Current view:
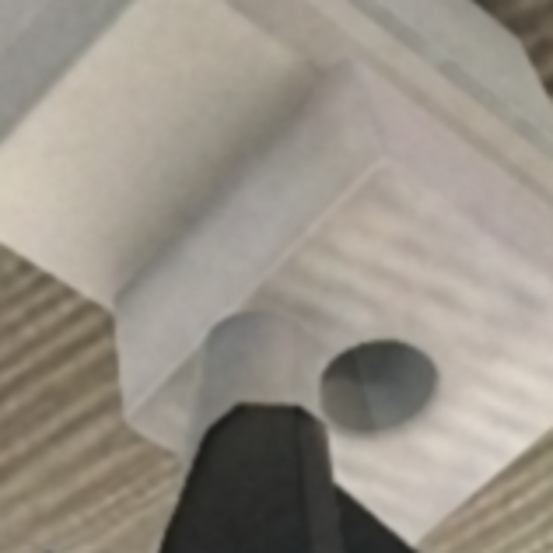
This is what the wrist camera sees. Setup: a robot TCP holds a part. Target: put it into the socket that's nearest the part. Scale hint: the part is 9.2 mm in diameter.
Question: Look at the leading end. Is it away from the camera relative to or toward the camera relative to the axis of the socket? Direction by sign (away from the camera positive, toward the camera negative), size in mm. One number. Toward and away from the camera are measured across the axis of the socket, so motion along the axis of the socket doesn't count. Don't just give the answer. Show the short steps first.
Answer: Leading end at [259, 358], socket at [377, 393]
Gap along the axis ≈ 2.0 mm
Pushed straight in, it lands at [256, 342]
Its miss has a component of 77.2 px toward the camera
Scale that way ≈ 9.98 px/mm
Offset = 77.2 / 9.98 = 7.7 mm
Answer: -7.7
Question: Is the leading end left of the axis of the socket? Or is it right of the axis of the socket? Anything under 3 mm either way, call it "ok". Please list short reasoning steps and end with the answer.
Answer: Leading end at [259, 358], socket at [377, 393]
Gap along the axis ≈ 2.0 mm
Pushed straight in, it lands at [256, 342]
Its miss has a component of 105.9 px left
Scale that way ≈ 12.98 px/mm
Offset = 105.9 / 12.98 = 8.2 mm
Answer: Left
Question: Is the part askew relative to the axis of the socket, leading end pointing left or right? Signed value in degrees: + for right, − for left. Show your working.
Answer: Leading end at [259, 358]
10 mm back along its center line: [251, 442]
If it were straight, that would be at [277, 447]
The difference has a component of 24.1 px left
At about 14.23 px/mm, that's 24.1 / 14.23 = 1.7 mm
Its rear end leans asin(1.7 / 10) = 10° that way, so its leading end points right
Answer: 10
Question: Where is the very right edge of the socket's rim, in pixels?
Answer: [438, 378]
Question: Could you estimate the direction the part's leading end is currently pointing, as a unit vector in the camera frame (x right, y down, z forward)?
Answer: [0.09, -0.51, 0.86]
